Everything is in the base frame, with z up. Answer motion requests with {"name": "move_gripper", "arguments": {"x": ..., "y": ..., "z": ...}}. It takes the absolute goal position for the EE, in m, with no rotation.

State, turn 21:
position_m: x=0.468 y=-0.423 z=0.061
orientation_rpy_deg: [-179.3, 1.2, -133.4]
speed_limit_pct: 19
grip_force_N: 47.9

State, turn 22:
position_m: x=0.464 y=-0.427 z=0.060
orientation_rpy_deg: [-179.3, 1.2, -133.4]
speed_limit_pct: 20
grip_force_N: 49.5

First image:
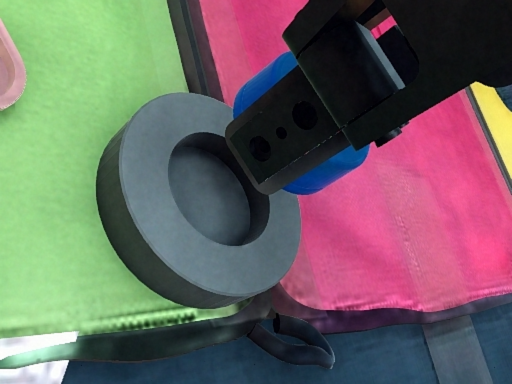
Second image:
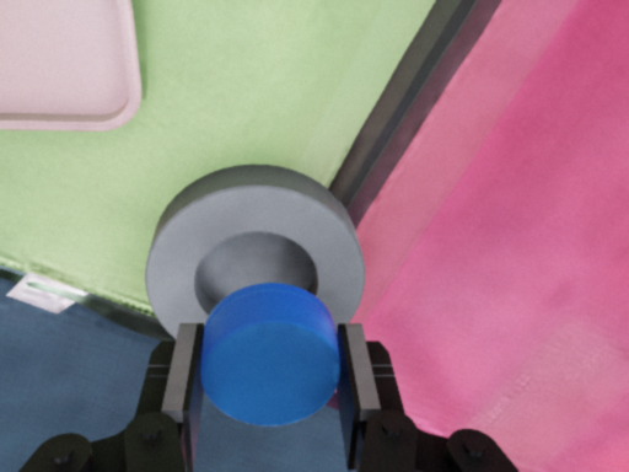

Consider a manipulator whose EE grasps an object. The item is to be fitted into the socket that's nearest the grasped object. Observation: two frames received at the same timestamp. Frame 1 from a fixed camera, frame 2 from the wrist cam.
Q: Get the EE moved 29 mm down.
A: {"name": "move_gripper", "arguments": {"x": 0.464, "y": -0.427, "z": 0.031}}
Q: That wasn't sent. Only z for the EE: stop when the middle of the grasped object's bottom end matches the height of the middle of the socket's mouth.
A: {"name": "move_gripper", "arguments": {"x": 0.464, "y": -0.427, "z": 0.030}}
